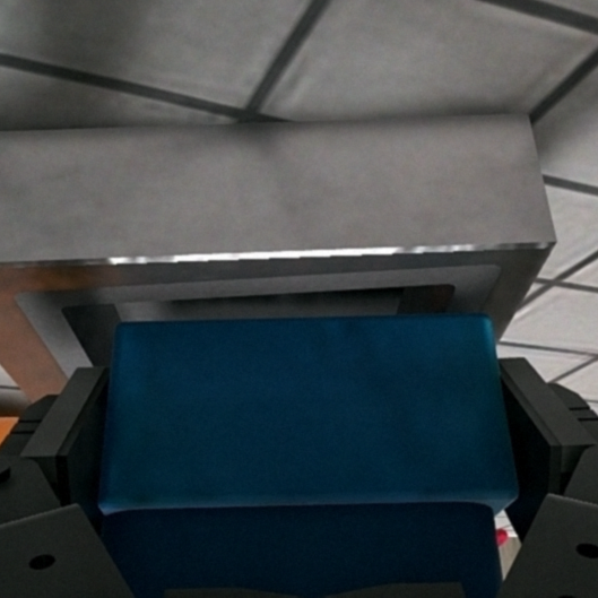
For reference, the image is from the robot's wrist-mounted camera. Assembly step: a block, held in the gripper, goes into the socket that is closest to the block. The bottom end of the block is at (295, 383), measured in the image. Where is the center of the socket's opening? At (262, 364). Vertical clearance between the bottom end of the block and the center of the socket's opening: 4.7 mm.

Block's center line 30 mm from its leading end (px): (299, 534)
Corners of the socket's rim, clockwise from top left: (54, 299), (455, 284), (405, 410), (125, 421)
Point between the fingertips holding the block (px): (302, 412)
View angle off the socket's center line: 69°
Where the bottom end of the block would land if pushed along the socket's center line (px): (294, 362)
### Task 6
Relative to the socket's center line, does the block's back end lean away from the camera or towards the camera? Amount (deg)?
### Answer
Towards, 2°
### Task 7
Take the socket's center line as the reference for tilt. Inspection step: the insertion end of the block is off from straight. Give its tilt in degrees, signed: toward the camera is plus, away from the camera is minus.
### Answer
-2°
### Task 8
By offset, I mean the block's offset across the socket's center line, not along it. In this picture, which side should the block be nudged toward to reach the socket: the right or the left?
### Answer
It should be nudged toward the left.
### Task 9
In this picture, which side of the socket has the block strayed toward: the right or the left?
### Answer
It has strayed toward the right.
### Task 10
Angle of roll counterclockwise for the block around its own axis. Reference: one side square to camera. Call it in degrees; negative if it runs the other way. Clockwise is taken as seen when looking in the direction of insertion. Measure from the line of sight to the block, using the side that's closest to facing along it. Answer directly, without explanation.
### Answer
-3
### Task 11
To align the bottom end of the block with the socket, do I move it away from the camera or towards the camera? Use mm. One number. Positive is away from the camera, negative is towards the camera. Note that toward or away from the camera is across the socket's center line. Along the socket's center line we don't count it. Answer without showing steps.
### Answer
0.8
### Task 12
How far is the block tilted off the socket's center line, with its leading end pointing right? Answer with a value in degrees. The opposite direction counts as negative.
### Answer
1
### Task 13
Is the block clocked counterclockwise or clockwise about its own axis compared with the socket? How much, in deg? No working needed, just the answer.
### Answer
Clockwise, 2°
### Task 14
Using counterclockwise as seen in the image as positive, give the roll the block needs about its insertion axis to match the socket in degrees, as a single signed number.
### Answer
2
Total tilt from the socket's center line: 2°
